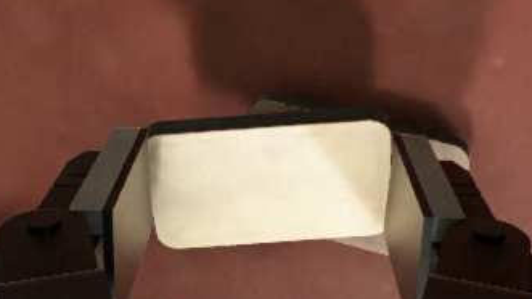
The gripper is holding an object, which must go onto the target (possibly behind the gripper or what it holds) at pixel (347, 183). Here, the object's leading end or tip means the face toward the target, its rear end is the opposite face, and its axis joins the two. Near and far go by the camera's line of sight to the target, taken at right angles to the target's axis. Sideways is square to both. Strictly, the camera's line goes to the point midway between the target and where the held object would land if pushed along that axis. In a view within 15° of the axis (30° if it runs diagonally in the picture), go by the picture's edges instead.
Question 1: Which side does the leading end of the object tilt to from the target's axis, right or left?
Left

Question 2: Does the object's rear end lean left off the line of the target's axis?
No

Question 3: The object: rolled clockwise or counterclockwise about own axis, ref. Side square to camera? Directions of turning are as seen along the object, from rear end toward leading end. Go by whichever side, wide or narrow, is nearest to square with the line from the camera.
Counterclockwise

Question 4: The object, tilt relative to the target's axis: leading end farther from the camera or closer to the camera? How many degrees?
6° closer

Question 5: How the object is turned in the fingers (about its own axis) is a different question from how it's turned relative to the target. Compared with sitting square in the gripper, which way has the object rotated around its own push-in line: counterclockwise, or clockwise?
It has rotated counterclockwise, by 7 degrees.

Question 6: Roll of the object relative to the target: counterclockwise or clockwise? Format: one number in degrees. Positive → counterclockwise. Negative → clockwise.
+12

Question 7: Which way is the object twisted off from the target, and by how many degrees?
Counterclockwise, 12°

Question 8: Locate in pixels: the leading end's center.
(270, 172)

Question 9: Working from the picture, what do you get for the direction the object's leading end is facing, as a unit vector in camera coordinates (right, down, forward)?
[-0.03, -0.50, 0.87]

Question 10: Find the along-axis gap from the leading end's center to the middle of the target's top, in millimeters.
11

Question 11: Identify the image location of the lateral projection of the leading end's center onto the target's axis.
(336, 207)

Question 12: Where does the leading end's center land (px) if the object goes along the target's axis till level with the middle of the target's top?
(285, 150)
